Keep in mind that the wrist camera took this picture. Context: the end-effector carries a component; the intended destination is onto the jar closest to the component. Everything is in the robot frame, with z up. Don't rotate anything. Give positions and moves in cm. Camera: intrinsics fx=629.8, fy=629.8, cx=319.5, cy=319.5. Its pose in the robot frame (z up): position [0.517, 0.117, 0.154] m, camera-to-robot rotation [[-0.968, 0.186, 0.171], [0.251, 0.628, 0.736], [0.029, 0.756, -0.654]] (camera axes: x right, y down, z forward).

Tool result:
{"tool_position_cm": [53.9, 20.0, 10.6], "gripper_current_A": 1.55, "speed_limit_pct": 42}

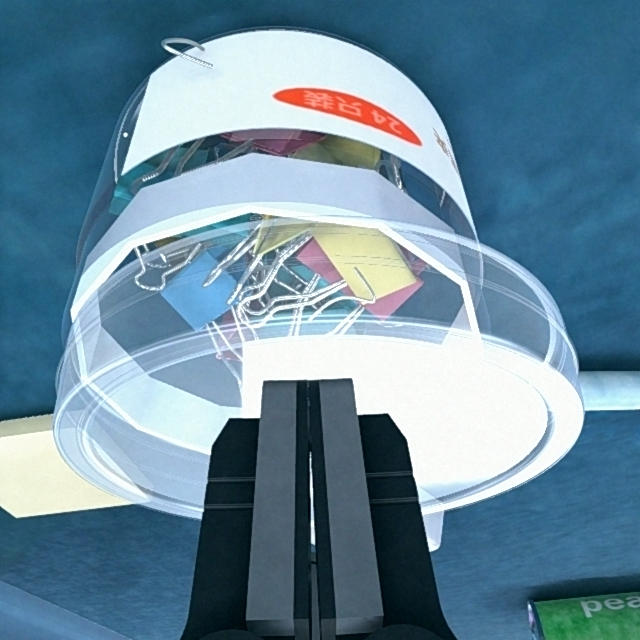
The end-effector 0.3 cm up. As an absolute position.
[53.9, 20.0, 10.9]
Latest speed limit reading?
42%
